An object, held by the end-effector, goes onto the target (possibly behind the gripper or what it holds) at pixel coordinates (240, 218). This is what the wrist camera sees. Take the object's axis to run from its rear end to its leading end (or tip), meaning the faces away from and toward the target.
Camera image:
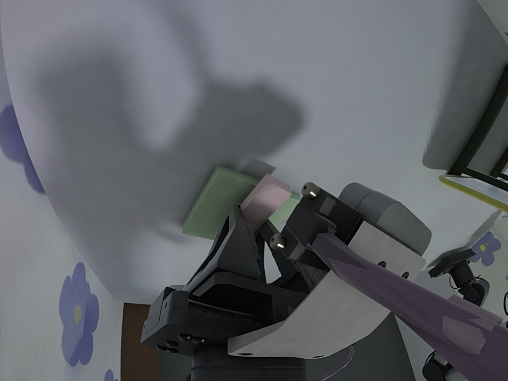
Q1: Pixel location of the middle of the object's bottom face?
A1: [248, 213]
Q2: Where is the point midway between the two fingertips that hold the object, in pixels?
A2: [247, 216]
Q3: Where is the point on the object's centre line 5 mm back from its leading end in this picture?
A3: [248, 218]
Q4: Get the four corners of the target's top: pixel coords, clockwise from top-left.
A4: [218, 172], [303, 201], [254, 248], [181, 233]
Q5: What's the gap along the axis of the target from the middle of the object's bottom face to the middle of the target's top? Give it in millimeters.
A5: 9.5 mm
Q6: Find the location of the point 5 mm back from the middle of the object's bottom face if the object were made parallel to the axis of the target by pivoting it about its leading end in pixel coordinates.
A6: [249, 218]
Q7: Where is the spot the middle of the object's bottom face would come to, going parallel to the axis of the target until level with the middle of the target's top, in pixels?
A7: [246, 204]
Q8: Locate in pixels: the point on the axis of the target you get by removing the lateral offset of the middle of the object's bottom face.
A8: [241, 227]
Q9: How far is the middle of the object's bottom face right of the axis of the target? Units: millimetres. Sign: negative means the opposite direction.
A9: 7.2
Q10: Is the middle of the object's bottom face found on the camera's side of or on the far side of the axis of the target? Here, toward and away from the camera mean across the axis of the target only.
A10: Camera's side
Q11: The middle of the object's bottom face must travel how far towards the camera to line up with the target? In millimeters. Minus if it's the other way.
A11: -16.9
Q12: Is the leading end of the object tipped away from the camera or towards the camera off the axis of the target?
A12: Away
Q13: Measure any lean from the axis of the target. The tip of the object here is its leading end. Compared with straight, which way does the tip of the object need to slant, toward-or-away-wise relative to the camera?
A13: Toward the camera
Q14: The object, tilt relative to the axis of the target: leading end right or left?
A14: Right
